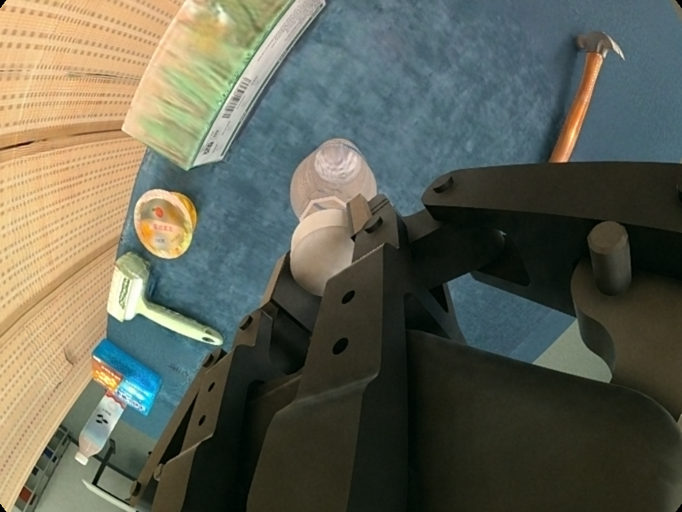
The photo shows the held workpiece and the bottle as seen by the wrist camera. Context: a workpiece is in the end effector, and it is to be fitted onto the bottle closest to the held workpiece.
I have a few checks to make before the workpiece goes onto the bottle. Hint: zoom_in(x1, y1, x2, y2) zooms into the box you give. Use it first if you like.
zoom_in(260, 200, 410, 350)
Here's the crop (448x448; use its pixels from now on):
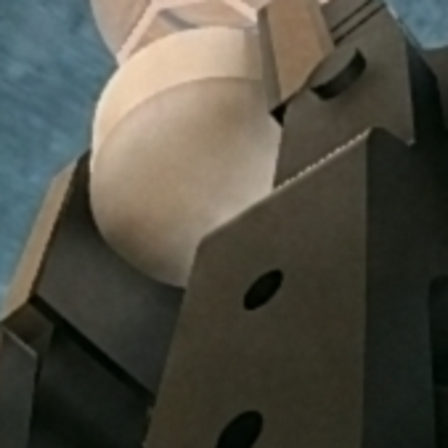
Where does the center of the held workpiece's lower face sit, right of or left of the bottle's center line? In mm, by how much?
right, 2.0 mm
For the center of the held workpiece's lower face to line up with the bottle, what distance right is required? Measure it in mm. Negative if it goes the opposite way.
-2.0
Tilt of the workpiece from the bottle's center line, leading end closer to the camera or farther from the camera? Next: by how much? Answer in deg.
closer, 7 degrees
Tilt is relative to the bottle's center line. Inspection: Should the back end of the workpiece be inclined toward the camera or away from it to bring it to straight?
The back end should be inclined 7° toward the camera.
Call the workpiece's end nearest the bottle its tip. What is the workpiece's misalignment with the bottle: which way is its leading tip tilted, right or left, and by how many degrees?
Left, 8 degrees
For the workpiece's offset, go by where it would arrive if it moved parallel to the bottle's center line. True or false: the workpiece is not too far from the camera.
False
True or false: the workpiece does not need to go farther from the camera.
True
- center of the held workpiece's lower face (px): (211, 134)
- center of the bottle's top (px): (204, 73)
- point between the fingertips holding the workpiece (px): (223, 150)
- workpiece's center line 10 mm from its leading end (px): (217, 177)
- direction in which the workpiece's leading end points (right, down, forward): [-0.11, -0.55, 0.83]
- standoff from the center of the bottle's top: 12.6 mm
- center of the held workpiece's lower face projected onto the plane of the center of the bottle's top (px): (214, 100)
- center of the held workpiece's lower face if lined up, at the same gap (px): (199, 105)
